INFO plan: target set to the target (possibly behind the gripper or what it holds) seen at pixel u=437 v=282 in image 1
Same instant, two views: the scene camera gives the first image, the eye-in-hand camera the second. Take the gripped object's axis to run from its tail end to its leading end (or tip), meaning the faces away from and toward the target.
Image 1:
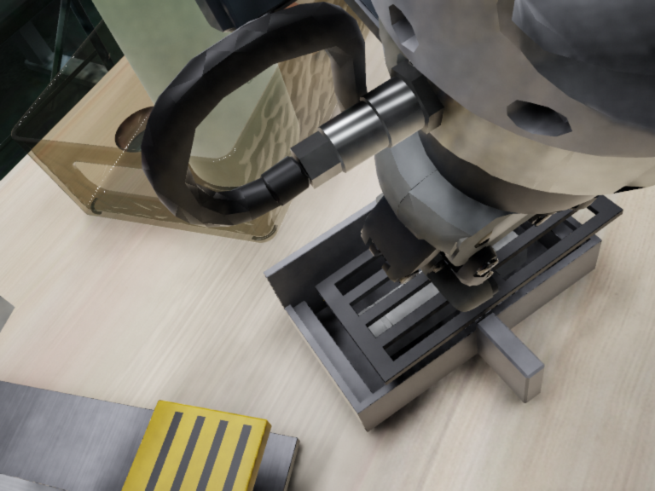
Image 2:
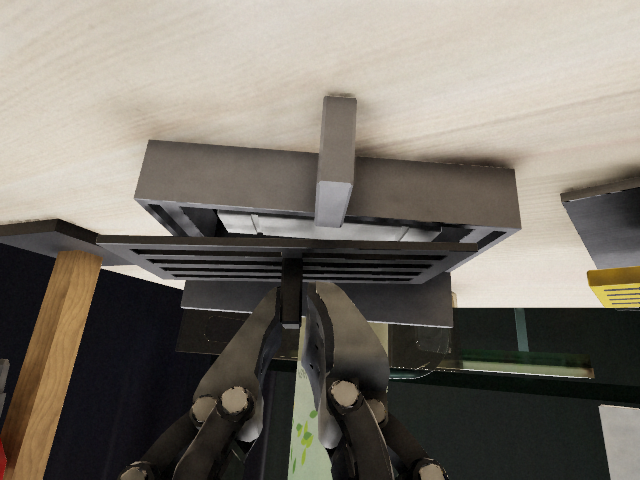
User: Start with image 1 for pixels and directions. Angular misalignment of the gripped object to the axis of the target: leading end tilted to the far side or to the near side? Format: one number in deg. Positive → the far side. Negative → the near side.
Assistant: 1.1
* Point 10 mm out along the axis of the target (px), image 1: (435, 271)
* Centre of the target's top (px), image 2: (328, 232)
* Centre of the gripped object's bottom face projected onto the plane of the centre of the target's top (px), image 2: (296, 228)
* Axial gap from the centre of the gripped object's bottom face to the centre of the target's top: 14.9 mm
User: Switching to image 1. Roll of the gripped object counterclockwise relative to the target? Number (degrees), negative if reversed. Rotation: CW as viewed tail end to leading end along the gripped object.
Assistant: -0.8
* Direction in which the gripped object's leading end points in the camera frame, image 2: [0.01, -0.95, 0.30]
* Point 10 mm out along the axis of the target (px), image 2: (327, 254)
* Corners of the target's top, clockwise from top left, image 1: (372, 301), (471, 234), (502, 263), (399, 334)
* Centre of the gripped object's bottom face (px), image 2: (293, 260)
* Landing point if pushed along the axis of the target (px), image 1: (464, 270)
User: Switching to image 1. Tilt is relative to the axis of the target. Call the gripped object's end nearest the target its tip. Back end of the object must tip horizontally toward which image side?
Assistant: Right
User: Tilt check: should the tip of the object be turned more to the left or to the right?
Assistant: left
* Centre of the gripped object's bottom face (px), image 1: (462, 253)
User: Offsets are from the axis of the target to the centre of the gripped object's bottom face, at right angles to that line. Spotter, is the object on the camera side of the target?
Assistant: No
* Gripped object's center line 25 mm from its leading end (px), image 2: (291, 320)
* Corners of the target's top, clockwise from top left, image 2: (257, 217), (402, 229), (390, 245), (263, 235)
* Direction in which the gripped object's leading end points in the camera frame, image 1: [0.28, 0.55, 0.79]
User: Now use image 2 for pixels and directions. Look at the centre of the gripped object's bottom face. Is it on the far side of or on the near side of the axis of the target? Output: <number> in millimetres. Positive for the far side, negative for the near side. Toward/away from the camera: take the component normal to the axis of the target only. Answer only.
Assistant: -2.7
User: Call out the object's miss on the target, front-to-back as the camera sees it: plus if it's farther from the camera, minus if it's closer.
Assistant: -2.7 mm
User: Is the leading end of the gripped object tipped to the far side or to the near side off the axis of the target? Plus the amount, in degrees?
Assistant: Near side, 1.0 degrees
